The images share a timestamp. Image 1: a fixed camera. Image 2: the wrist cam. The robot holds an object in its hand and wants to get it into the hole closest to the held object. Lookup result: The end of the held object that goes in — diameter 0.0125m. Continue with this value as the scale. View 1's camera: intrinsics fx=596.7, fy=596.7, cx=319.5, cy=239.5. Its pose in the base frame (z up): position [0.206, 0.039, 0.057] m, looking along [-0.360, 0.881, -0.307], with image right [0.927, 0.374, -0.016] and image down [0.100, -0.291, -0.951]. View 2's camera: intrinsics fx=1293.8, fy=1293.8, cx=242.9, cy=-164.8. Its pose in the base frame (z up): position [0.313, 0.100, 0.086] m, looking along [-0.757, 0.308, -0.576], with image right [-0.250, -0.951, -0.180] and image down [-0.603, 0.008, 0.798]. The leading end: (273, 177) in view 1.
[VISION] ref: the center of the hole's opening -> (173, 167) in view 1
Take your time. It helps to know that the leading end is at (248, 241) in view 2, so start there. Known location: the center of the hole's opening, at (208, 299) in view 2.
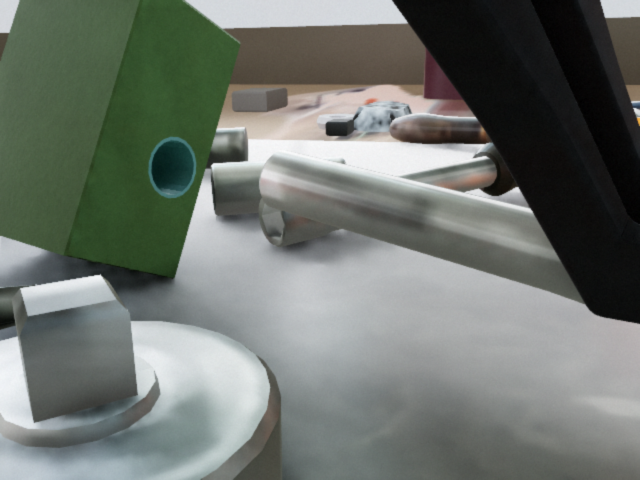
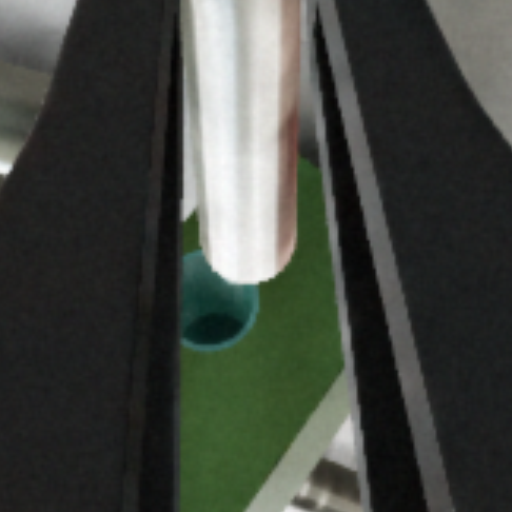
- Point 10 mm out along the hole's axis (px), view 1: (199, 171)
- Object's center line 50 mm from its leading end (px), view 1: (499, 238)
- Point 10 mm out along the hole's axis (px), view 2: (206, 279)
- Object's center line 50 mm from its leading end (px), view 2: (241, 31)
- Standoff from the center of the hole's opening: 4.11 cm
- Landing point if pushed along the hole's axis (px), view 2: (252, 328)
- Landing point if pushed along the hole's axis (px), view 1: (148, 160)
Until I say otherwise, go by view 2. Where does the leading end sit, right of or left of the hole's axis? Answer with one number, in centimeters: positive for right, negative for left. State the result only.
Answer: 0.65
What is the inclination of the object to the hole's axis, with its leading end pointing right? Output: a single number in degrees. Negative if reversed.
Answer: -0.7
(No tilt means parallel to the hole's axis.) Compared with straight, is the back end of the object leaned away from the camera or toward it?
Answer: Away from the camera
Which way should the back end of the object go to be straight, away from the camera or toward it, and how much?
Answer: Toward the camera, 6.3 degrees.
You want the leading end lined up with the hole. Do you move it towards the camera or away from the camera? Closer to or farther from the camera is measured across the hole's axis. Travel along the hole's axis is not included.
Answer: Away
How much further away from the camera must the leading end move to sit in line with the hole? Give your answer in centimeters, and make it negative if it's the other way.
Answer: 0.52
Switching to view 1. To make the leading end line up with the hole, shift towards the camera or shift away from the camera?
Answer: Away
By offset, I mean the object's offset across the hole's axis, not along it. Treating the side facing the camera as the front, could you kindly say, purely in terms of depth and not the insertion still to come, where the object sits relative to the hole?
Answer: In front of it
